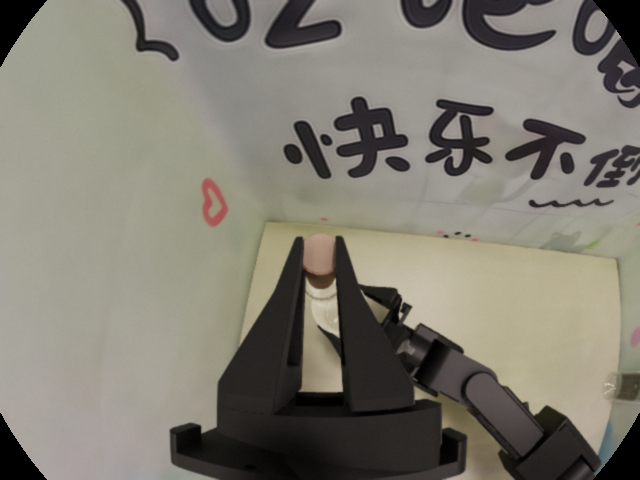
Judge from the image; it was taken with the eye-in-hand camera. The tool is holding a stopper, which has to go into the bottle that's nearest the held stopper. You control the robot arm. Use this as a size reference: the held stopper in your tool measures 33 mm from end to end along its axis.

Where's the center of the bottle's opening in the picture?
(321, 278)
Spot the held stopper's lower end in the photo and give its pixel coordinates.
(321, 276)
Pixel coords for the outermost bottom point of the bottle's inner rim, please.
(322, 295)
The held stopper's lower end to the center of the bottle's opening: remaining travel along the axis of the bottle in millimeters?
Unclear from nearly end-on: about 0 to 10 mm. A side view would help.
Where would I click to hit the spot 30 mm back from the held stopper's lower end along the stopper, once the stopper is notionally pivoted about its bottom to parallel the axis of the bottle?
(312, 263)
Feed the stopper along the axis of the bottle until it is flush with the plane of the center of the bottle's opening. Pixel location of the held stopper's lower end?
(321, 277)
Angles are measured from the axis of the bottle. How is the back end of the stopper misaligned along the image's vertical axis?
Tilted up
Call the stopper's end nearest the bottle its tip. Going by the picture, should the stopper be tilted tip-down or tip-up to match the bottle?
tip-up
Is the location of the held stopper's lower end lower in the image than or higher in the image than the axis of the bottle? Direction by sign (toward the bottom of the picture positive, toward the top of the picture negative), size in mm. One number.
-0.3
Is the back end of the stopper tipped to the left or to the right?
right
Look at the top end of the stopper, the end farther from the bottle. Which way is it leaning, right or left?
Right
